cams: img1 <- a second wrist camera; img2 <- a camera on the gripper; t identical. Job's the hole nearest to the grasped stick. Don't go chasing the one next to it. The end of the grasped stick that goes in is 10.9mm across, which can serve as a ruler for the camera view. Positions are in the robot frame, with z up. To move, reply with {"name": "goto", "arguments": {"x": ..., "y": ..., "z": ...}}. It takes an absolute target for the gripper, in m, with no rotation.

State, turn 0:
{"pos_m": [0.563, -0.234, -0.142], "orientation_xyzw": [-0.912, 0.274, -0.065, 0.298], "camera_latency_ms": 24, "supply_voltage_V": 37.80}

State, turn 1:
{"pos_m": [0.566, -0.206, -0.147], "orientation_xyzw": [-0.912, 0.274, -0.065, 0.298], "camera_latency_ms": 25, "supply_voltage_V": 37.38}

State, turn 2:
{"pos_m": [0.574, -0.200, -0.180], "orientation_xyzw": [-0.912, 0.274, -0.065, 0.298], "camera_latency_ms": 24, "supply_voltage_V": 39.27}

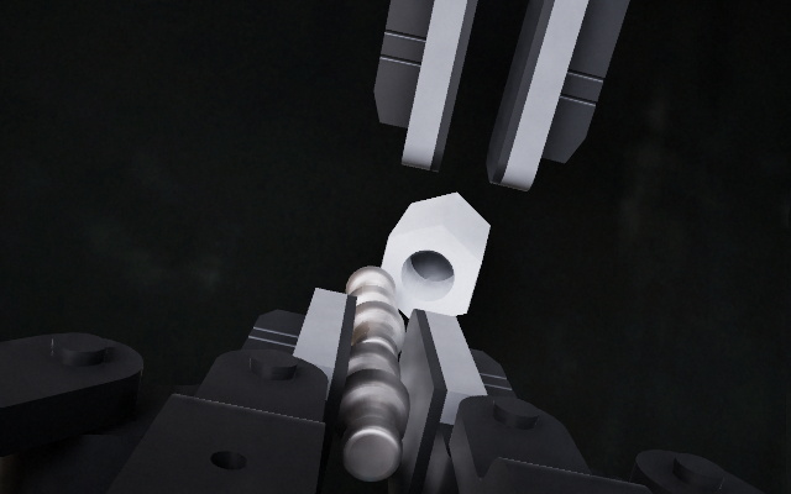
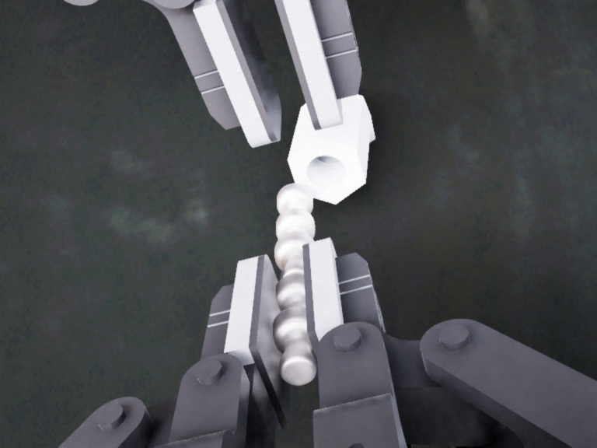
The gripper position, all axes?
[0.574, -0.200, -0.180]
